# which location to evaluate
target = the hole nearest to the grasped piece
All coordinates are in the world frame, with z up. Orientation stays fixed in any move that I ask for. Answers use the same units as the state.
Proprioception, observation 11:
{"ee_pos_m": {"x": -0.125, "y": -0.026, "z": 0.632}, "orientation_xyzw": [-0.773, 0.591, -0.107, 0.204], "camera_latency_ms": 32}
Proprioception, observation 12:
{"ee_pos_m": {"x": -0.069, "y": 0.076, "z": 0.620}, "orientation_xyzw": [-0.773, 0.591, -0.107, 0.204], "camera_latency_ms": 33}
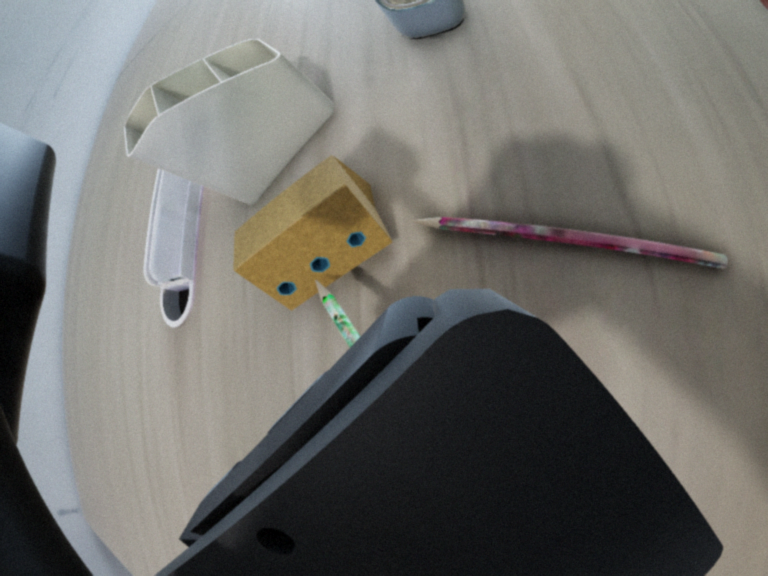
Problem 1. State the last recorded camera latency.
33 ms
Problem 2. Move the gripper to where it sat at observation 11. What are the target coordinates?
{"x": -0.125, "y": -0.026, "z": 0.632}
